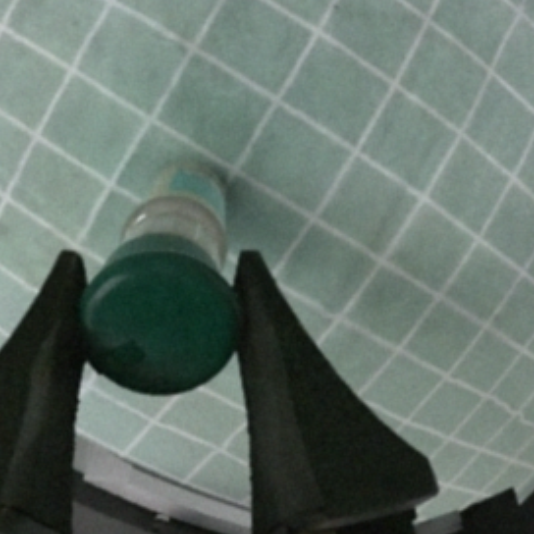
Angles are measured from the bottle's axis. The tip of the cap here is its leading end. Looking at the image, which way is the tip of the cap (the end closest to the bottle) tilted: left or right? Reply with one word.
left
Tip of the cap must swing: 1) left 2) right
2
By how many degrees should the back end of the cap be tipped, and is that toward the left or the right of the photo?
5°, toward the left.
